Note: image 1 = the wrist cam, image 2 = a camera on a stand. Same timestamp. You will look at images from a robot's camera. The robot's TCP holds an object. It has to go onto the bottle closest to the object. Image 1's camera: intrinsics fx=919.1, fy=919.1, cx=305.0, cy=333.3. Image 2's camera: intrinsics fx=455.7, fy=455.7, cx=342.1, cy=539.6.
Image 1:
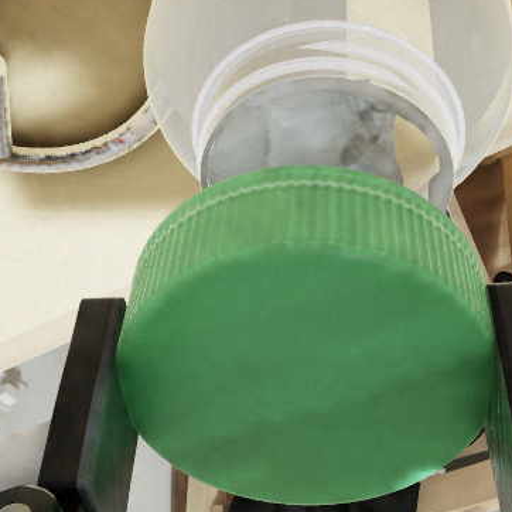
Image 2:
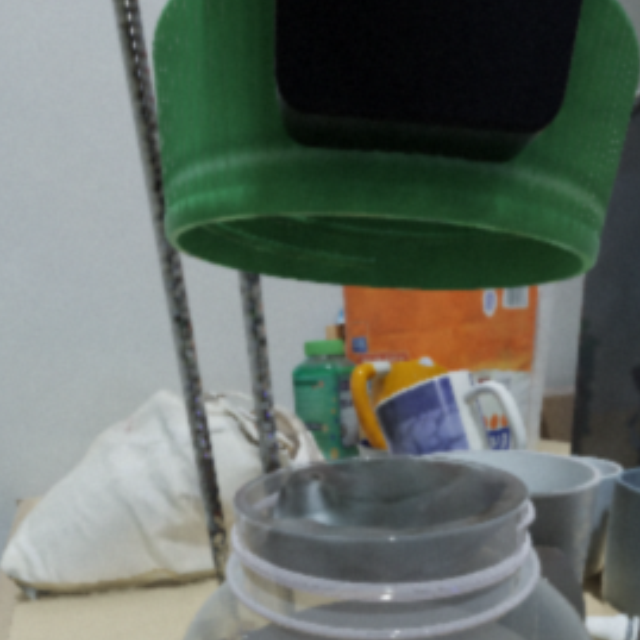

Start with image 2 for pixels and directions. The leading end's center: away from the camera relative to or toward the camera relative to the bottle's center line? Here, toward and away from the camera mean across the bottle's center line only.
Away
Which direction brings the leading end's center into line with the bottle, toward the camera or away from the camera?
Toward
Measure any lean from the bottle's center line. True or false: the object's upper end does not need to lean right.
true
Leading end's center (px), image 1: (308, 311)
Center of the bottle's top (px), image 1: (326, 184)
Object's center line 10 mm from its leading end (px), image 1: (307, 354)
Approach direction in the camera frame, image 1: [0.03, -0.77, 0.64]
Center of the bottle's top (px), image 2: (376, 484)
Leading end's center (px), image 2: (376, 265)
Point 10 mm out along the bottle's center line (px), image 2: (375, 424)
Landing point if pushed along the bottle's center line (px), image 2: (380, 480)
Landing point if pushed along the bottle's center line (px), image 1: (313, 181)
